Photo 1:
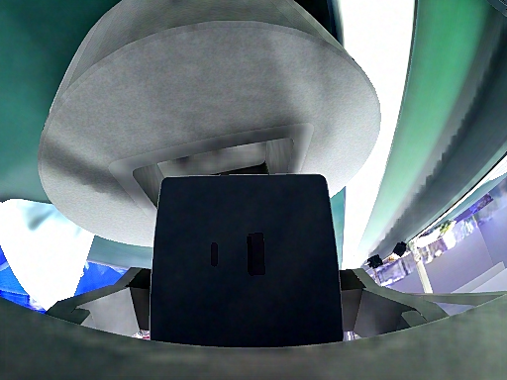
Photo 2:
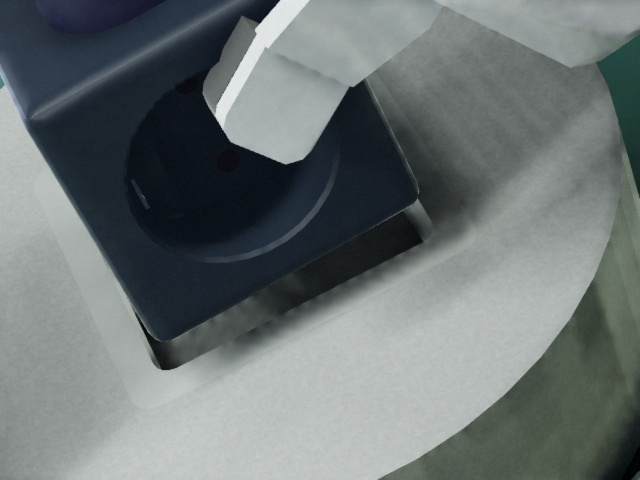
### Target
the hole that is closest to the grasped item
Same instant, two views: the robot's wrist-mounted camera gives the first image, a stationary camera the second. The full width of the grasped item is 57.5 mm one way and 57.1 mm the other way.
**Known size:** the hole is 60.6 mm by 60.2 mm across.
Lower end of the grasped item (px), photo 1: (244, 202)
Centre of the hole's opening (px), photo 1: (220, 192)
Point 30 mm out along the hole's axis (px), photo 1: (234, 258)
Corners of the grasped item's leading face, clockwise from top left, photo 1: (163, 172), (323, 170), (296, 221), (194, 222)
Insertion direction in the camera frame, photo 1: [-0.24, -0.86, 0.45]
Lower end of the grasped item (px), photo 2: (253, 210)
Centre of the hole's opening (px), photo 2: (246, 206)
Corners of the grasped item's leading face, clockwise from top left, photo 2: (99, 214), (332, 83), (423, 206), (167, 351)
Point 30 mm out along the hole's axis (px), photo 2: (200, 106)
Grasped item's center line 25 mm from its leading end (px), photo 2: (200, 113)
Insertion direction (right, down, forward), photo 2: [0.27, 0.63, 0.73]
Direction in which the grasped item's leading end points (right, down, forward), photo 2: [0.39, 0.73, 0.56]
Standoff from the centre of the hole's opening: 7.5 mm
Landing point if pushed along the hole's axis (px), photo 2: (265, 235)
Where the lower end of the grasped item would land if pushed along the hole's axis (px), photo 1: (240, 187)
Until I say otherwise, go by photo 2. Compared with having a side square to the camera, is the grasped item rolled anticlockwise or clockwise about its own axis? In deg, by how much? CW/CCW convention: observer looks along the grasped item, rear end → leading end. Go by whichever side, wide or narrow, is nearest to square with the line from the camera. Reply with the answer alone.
1.5° anticlockwise
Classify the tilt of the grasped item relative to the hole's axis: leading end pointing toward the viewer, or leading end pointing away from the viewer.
Toward
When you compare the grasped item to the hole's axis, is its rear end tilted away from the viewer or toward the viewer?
Away
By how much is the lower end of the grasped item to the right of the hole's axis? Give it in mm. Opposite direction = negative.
1.0
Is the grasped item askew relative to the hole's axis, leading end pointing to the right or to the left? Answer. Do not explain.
Right
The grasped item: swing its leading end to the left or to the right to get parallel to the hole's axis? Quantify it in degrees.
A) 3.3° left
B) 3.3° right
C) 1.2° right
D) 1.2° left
A
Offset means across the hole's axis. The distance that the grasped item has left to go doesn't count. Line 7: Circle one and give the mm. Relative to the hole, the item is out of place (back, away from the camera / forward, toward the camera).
Forward, toward the camera, 9.3 mm
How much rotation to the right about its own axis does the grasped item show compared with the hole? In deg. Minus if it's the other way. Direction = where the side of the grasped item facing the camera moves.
0.8
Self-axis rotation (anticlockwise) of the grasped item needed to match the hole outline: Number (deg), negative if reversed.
-0.8
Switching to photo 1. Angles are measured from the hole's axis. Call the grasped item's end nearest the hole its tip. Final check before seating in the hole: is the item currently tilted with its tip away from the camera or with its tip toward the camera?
It is tilted with its tip 2.1° toward the camera.
